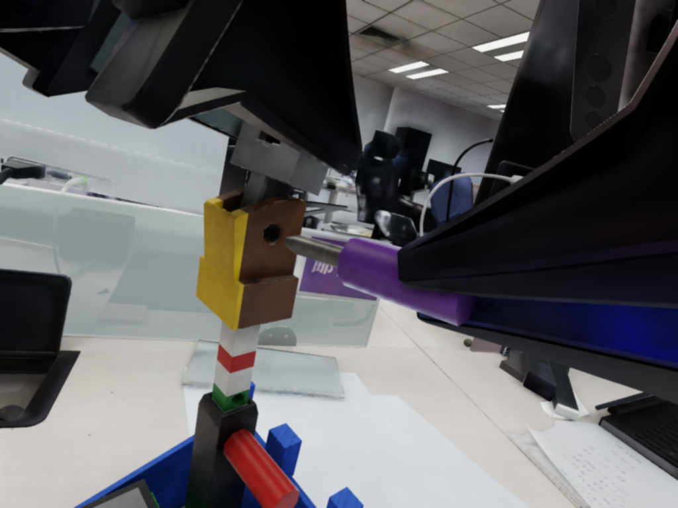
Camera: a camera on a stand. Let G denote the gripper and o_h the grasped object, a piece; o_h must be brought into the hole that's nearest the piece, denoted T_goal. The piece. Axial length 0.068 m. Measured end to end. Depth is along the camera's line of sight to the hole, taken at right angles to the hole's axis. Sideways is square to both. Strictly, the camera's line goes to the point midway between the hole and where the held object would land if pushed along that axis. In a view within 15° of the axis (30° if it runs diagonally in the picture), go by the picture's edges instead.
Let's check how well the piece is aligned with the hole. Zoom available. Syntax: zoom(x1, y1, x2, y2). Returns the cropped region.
zoom(220, 170, 340, 290)
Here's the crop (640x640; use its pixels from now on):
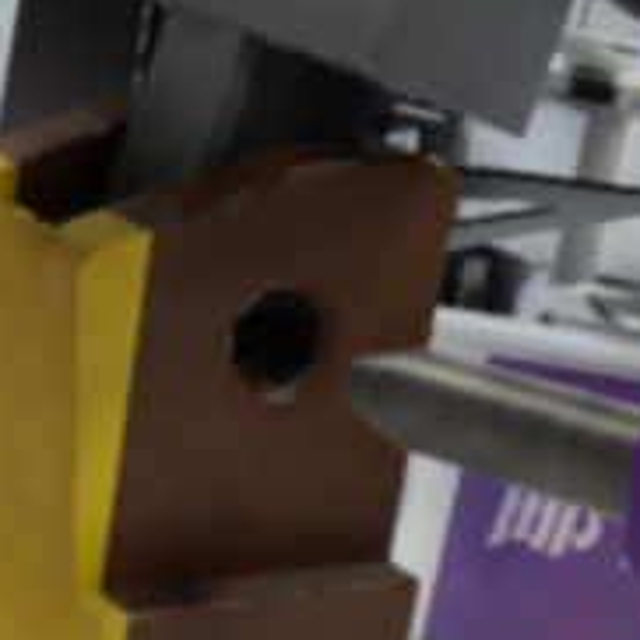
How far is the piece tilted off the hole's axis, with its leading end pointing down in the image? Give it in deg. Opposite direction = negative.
8
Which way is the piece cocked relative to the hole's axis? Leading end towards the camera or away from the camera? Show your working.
If it were straight, the piece would be seen about 42° from end-on
It's seen about 45° from end-on
Its rear end leans 45 - 42 = 3° away from the camera, so its leading end points towards the camera
Answer: Towards
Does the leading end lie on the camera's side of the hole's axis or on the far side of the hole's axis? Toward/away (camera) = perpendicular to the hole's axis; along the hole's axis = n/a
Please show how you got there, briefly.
Leading end at [359, 381], hole at [281, 342]
Gap along the axis ≈ 10.1 mm
Pushed straight in, it lands at [276, 336]
Its miss has a component of 7.4 px towards the camera
Scale that way ≈ 10.99 px/mm
Offset = 7.4 / 10.99 = 0.7 mm
Answer: Camera's side
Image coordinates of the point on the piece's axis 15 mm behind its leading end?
[520, 430]
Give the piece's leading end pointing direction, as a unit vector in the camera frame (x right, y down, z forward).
[-0.76, -0.23, 0.60]
